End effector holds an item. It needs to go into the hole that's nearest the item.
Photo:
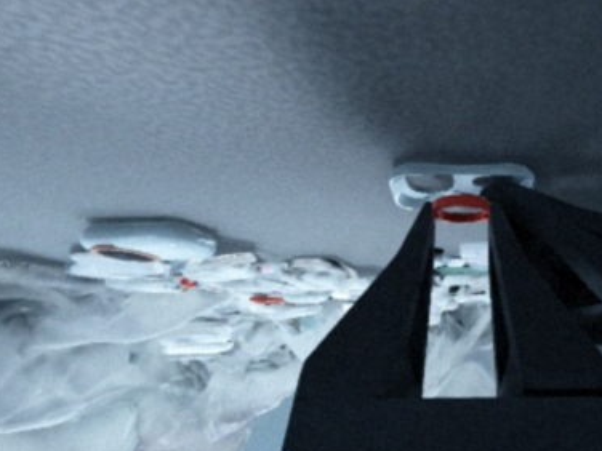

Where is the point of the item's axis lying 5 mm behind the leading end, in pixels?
[461, 217]
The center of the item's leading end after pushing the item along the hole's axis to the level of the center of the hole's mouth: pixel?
[461, 191]
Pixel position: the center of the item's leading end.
[461, 204]
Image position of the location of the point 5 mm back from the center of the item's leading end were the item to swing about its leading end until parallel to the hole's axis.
[461, 217]
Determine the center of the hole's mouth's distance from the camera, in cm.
15.5 cm
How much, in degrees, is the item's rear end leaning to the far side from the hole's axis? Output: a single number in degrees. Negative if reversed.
6
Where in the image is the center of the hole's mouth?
[462, 193]
